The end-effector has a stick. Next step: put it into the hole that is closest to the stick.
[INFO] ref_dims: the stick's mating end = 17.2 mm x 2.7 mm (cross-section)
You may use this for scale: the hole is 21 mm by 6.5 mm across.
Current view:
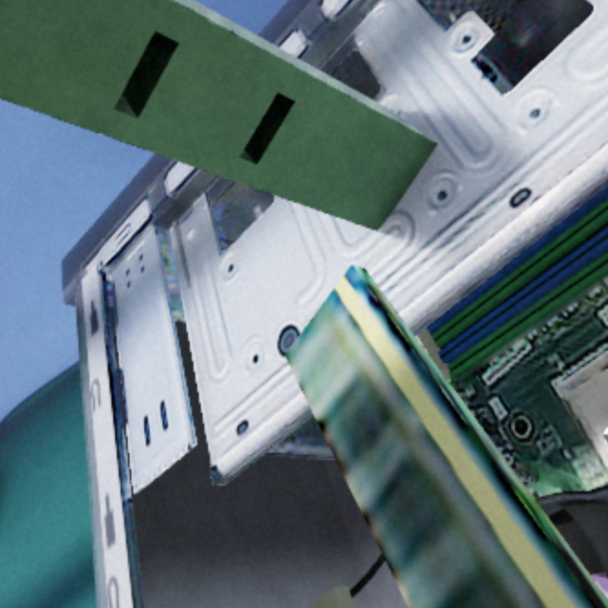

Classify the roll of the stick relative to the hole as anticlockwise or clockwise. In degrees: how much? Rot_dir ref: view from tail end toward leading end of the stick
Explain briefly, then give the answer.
Across its leading end, its midline runs from (290, 355) to (358, 266)
Matched to the hole, that would run from (291, 355) to (358, 266)
So it's rolled about 1° clockwise
So: 1° clockwise

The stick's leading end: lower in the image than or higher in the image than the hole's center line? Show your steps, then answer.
Leading end at (323, 311), hole at (146, 76)
Gap along the axis ≈ 83.1 mm
Pushed straight in, it lands at (156, 89)
Its miss has a component of 15.4 px toward the bottom of the picture
Scale that way ≈ 3.9 px/mm
Offset = 15.4 / 3.9 = 3.9 mm
So: Lower

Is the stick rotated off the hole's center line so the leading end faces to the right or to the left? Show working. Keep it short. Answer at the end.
Leading end at (323, 311)
30 mm back along its center line: (444, 509)
If it were straight, that would be at (463, 496)
The difference has a component of 19.6 px to the left
At about 8.77 px/mm, that's 19.6 / 8.77 = 2.2 mm
Its tail end leans asin(2.2 / 30) = 4° that way, so its leading end points to the right
So: Right

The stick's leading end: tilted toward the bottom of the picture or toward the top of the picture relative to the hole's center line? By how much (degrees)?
2° up

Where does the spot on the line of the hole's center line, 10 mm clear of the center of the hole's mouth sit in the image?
(158, 92)

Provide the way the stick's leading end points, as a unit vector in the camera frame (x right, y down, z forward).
[-0.40, -0.52, 0.76]

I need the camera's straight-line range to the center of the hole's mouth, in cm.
15.3 cm
